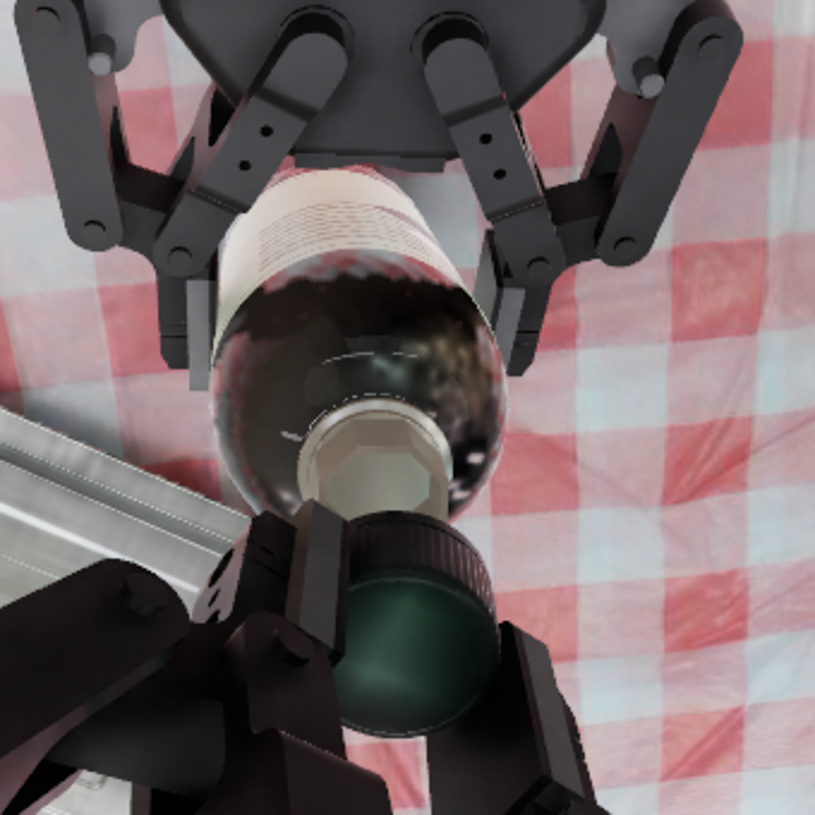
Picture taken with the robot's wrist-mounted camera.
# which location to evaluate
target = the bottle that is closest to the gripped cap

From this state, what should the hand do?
Swing the gripped cap's rear end 5 deg right, pivoting on its leading end. Move the gripped cap 1.4 mm right and 1.4 mm toward the camera. Then slide it straight on.
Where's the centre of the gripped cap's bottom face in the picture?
(394, 595)
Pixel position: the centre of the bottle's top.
(383, 506)
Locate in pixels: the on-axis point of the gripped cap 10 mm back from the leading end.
(395, 631)
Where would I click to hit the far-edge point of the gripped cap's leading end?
(412, 675)
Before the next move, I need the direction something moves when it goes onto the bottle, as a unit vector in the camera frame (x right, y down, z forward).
[-0.05, -0.38, 0.92]
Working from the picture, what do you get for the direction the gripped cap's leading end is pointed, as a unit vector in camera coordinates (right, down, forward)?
[0.04, -0.41, 0.91]
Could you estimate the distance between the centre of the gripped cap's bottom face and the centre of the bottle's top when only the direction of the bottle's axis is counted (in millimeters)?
28.6
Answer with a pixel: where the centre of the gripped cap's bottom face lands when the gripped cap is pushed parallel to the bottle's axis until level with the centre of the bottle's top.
(377, 515)
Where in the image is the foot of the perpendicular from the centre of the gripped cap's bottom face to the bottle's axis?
(401, 585)
